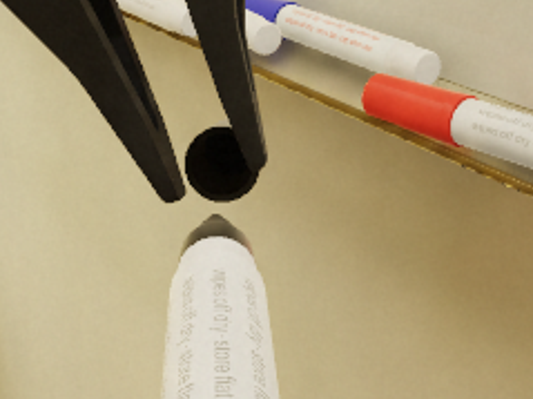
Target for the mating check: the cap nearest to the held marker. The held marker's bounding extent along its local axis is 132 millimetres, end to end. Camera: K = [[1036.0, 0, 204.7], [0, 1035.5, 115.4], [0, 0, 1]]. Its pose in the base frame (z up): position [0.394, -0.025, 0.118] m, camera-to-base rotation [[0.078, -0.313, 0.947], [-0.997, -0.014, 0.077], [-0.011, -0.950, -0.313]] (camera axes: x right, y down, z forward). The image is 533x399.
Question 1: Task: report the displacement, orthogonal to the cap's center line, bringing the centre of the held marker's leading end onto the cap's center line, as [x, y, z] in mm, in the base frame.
[1.7, 1.0, 6.7]

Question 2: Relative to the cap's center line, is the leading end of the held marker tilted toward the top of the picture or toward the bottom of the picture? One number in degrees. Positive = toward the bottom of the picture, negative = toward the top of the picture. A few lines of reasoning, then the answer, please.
Leading end at [215, 219]
50 mm back along its center line: [218, 335]
If it were straight, that would be at [193, 274]
The difference has a component of 62.6 px toward the bottom of the picture
At about 6.57 px/mm, that's 62.6 / 6.57 = 9.5 mm
Its rear end leans asin(9.5 / 50) = 11° that way, so its leading end points toward the top of the picture
=> -11

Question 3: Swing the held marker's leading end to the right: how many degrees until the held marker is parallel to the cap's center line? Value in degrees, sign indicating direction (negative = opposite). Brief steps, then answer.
Leading end at [215, 219]
50 mm back along its center line: [218, 335]
If it were straight, that would be at [193, 274]
The difference has a component of 24.9 px to the right
At about 6.65 px/mm, that's 24.9 / 6.65 = 3.7 mm
Its rear end leans asin(3.7 / 50) = 4° that way, so its leading end points to the left
=> 4

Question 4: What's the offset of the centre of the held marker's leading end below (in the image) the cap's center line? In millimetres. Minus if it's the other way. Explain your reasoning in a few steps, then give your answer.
Leading end at [215, 219], cap at [222, 164]
Gap along the axis ≈ 35.2 mm
Pushed straight in, it lands at [226, 194]
Its miss has a component of 29.6 px toward the bottom of the picture
Scale that way ≈ 4.3 px/mm
Offset = 29.6 / 4.3 = 6.9 mm
=> 6.9

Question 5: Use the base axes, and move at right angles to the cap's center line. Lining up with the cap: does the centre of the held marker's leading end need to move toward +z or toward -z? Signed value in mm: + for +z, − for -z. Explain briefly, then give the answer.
Move to the right ≈ -0.9 mm, along [0.00, -1.00, 0.01]
Move toward the bottom of the picture ≈ -6.9 mm, along [-0.25, -0.01, -0.97]
z: -0.9 × 0.01 + -6.9 × -0.97 = 6.7 mm
=> 6.7
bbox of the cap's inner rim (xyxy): [191, 133, 253, 195]
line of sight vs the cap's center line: 7°
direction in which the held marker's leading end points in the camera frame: [0.00, -0.26, 0.97]
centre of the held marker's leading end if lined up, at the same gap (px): [211, 184]
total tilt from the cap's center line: 12°
